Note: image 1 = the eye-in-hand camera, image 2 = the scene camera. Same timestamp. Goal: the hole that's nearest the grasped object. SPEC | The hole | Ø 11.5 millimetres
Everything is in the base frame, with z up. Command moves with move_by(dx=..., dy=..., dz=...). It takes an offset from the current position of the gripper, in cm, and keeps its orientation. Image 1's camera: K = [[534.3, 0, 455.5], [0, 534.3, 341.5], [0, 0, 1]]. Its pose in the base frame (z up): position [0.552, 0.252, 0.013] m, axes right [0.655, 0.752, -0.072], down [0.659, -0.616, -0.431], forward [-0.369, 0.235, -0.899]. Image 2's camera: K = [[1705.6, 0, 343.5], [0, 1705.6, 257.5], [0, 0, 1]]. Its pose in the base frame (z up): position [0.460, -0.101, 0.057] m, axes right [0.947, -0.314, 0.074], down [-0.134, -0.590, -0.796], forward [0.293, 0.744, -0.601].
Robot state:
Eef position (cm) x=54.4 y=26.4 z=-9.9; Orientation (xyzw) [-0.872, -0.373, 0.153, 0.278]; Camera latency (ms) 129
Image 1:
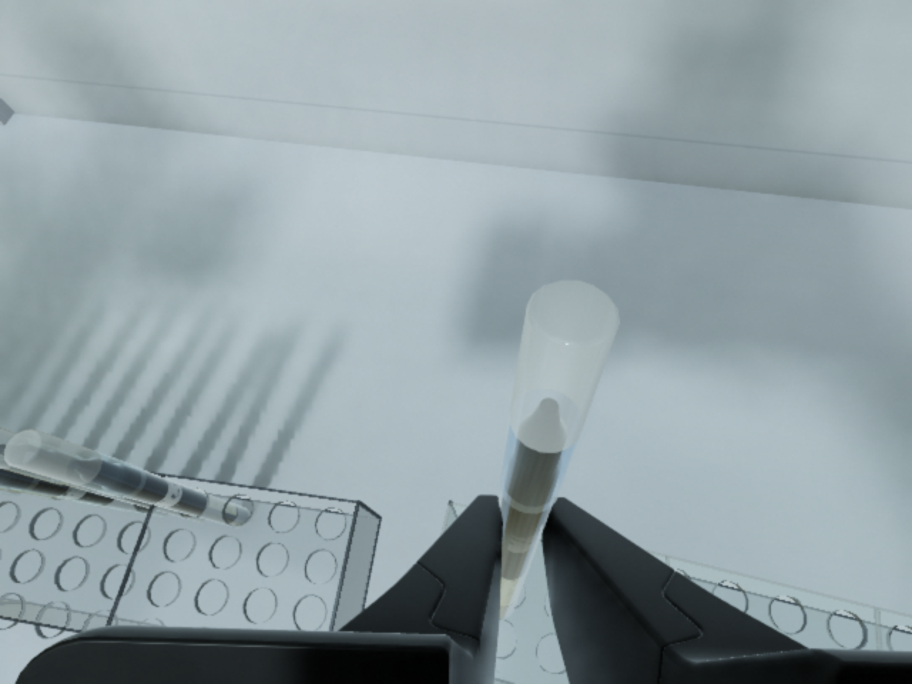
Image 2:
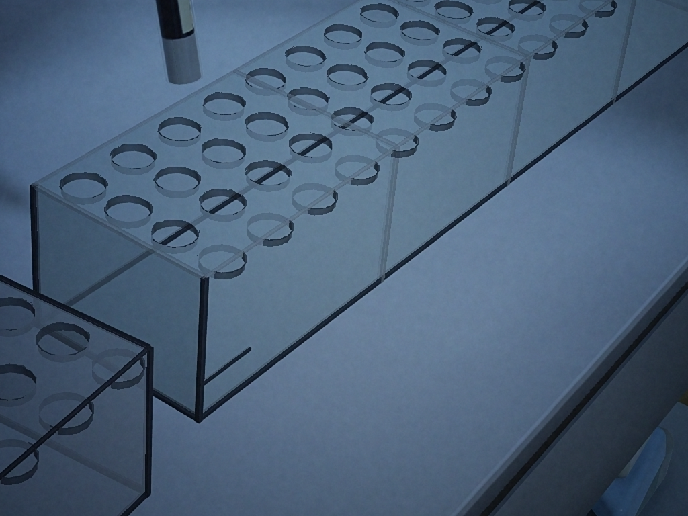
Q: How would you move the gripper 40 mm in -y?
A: move_by(dx=0.0, dy=-4.0, dz=0.0)

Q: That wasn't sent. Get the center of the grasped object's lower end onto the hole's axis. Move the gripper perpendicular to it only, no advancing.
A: move_by(dx=0.0, dy=0.5, dz=0.0)
